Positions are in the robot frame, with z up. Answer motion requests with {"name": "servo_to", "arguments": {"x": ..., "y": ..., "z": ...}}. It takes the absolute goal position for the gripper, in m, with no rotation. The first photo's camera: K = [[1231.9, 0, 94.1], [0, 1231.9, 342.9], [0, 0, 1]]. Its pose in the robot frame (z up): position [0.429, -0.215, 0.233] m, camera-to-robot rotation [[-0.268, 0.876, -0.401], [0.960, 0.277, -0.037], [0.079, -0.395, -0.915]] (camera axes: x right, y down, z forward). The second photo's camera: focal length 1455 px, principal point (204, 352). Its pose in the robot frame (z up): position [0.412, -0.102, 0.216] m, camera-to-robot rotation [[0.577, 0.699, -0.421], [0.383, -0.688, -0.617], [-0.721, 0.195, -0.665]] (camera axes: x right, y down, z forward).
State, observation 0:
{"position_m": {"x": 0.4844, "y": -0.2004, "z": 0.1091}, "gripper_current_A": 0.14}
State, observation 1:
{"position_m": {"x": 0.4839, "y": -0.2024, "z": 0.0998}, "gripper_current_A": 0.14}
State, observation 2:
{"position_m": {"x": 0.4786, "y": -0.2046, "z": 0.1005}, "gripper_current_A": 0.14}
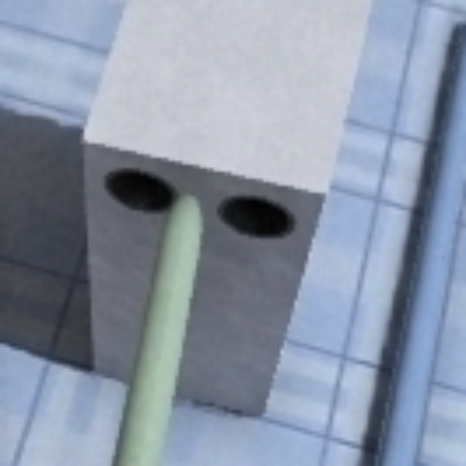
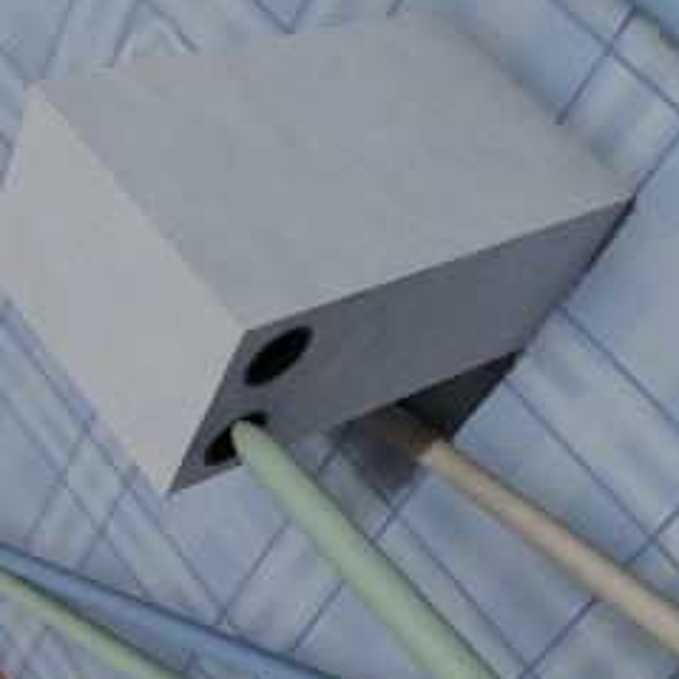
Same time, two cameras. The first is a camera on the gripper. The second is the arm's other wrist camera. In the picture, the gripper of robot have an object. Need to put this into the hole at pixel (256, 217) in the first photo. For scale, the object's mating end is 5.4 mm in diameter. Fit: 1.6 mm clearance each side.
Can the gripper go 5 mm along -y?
{"name": "servo_to", "arguments": {"x": 0.4786, "y": -0.2096, "z": 0.1005}}
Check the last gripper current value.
0.14 A
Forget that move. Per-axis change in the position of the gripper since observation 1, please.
{"x": -0.0053, "y": -0.0022, "z": 0.0007}
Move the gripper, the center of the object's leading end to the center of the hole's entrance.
{"name": "servo_to", "arguments": {"x": 0.4771, "y": -0.1953, "z": 0.0973}}
